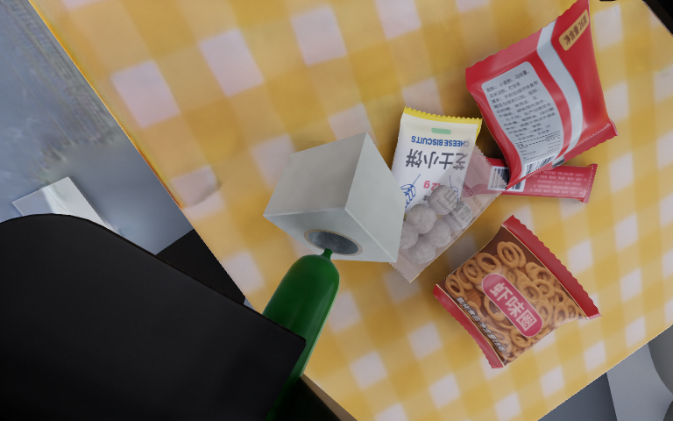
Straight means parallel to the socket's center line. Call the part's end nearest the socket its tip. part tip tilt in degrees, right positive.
10
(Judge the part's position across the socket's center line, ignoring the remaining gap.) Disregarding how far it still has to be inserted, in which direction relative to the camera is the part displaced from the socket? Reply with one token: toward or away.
toward
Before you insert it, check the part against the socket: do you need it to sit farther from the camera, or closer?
Farther
